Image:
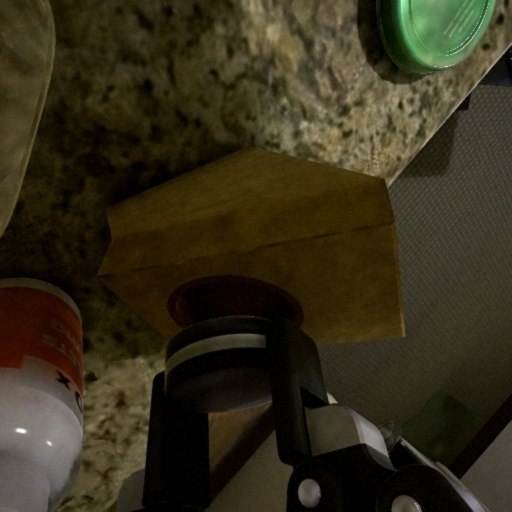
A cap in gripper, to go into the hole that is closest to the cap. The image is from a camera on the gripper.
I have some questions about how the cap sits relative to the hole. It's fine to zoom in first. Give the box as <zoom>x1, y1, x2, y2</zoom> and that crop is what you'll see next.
<zoom>170, 210, 400, 440</zoom>
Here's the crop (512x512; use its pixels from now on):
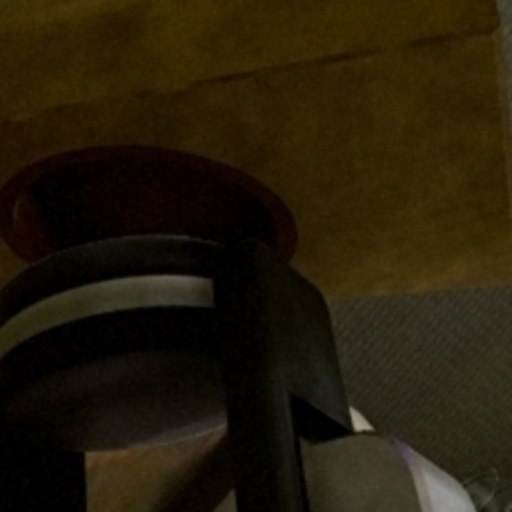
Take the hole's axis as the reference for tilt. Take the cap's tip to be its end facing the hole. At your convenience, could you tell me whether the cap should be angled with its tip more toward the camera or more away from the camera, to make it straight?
Toward
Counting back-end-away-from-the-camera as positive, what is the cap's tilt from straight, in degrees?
-2 degrees
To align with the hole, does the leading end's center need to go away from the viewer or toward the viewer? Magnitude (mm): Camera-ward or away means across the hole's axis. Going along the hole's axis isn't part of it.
away, 1.9 mm
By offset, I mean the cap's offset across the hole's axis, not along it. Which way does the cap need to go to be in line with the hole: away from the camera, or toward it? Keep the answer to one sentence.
It needs to go away from the camera.
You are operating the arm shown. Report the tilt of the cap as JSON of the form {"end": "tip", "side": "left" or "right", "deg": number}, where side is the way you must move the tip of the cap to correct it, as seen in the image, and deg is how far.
{"end": "tip", "side": "right", "deg": 12}
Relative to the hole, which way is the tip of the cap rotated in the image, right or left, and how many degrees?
Left, 12 degrees
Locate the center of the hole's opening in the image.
(145, 235)
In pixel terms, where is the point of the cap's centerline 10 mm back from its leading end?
(136, 370)
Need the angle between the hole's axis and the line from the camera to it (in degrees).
60°
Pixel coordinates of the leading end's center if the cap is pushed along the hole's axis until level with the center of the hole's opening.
(138, 228)
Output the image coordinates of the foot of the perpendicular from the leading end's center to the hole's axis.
(137, 311)
